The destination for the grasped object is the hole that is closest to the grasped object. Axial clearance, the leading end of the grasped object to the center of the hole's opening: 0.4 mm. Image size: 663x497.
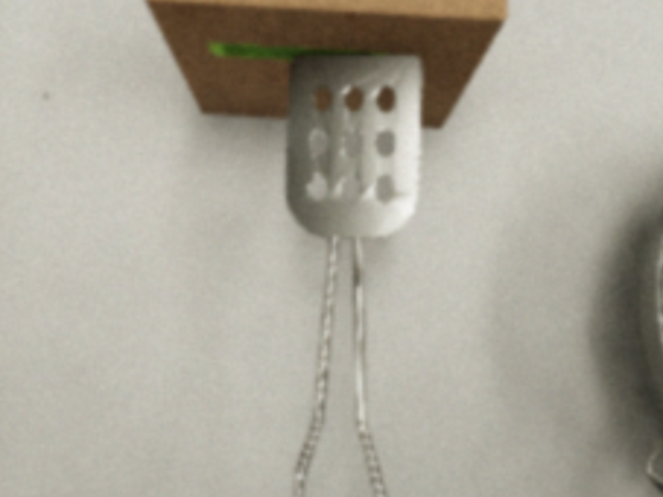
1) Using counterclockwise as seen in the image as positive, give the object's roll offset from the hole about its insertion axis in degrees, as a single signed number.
7

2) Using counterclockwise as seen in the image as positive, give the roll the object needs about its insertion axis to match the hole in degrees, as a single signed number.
-7

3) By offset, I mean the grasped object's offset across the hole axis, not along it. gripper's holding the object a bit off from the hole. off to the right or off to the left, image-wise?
to the right

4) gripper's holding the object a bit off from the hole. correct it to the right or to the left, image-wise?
to the left

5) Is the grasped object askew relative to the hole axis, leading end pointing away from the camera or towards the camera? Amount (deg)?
Away, 1°

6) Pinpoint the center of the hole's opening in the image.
(298, 54)

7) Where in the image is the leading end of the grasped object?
(356, 54)

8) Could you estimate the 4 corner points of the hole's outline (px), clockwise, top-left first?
(220, 43), (376, 53), (374, 64), (223, 55)

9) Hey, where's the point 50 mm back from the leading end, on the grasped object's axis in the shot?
(344, 310)

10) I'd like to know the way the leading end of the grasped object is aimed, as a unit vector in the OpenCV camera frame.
[0.06, -0.94, 0.32]

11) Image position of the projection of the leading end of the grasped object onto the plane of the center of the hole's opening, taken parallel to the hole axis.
(356, 52)

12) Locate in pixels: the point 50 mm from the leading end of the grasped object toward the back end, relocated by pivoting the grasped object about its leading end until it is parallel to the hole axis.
(342, 310)

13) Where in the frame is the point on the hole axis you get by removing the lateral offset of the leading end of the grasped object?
(298, 56)

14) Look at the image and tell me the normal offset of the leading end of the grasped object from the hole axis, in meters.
0.012 m
